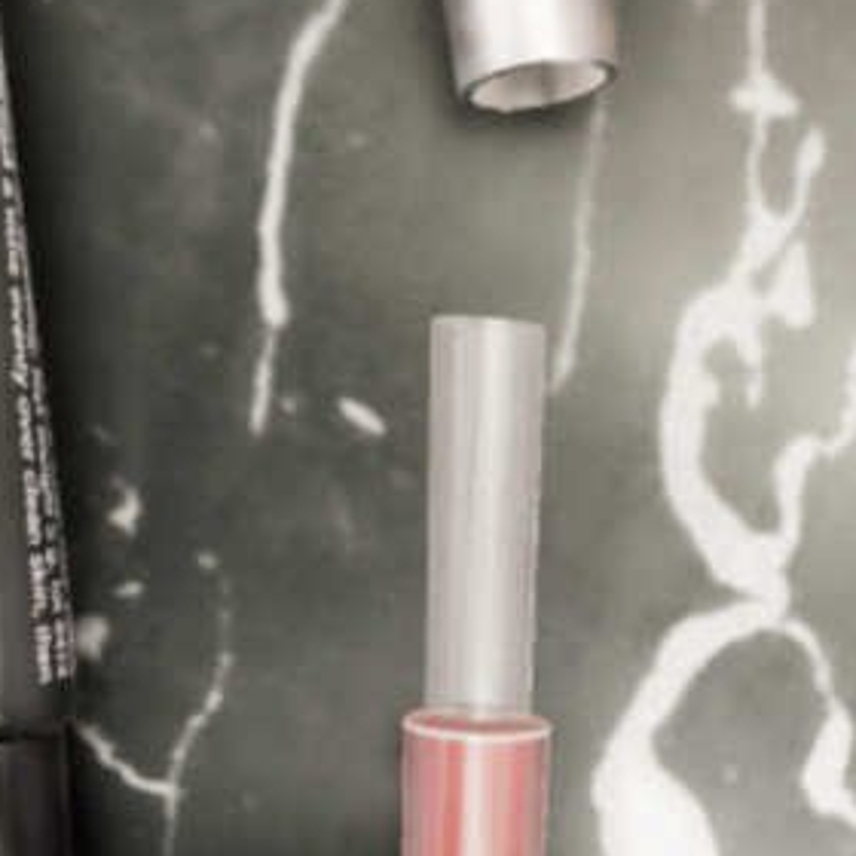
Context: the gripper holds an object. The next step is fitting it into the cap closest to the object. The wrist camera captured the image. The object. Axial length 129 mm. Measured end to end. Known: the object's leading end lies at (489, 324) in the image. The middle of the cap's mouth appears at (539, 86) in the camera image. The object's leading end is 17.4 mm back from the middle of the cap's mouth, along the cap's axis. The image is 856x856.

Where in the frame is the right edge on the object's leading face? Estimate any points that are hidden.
(545, 328)
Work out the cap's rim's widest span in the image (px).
136
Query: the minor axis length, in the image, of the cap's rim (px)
39
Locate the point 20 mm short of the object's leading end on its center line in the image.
(482, 550)
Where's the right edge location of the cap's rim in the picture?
(607, 76)
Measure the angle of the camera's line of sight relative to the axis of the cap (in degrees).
77
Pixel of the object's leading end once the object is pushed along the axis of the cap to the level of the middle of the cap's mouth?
(453, 105)
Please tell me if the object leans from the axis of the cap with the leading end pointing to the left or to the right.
right
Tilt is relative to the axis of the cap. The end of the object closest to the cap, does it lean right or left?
It leans right.
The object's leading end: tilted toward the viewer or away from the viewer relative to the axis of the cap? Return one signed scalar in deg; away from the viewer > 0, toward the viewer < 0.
0
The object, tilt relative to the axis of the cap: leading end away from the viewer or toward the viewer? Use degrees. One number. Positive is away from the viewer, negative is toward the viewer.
0
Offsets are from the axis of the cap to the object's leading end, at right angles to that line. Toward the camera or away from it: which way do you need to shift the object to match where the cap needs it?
Toward
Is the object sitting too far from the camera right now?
Yes
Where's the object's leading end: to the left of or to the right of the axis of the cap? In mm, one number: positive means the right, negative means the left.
-8
